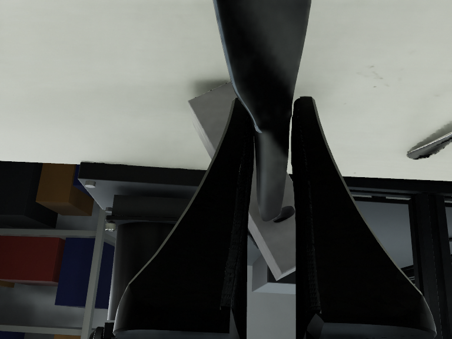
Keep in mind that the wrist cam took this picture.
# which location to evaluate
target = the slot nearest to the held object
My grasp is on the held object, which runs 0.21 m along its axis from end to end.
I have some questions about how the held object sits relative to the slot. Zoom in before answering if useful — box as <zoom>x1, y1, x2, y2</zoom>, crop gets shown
<zoom>230, 160, 330, 260</zoom>
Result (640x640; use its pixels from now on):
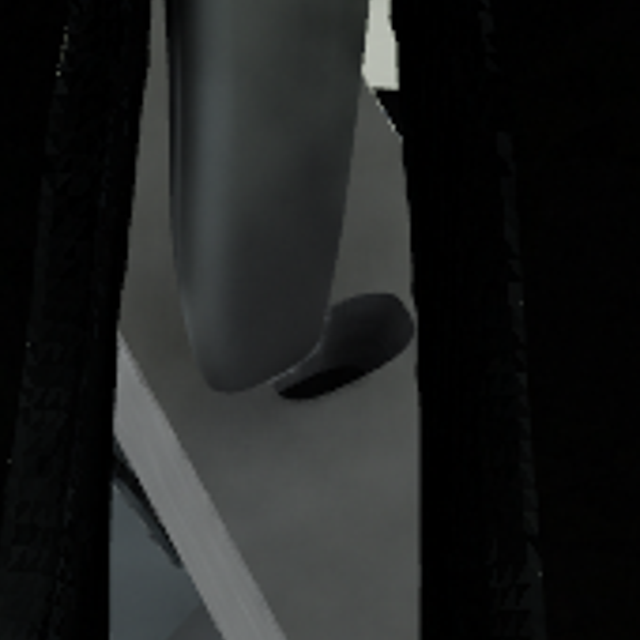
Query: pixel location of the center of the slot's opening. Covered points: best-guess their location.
x=338, y=345
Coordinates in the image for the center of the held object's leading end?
x=258, y=353
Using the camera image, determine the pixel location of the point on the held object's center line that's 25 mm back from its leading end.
x=259, y=267
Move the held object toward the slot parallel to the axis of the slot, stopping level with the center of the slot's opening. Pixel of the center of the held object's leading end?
x=254, y=368
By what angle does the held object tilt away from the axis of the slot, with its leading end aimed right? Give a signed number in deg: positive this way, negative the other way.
+4
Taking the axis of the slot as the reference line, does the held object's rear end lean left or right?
left
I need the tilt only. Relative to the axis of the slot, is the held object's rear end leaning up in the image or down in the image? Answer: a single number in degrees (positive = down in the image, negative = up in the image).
0
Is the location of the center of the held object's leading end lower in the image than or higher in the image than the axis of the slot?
lower
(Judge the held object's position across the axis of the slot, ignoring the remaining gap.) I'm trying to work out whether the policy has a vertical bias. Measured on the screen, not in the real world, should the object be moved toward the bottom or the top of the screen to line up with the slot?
Top
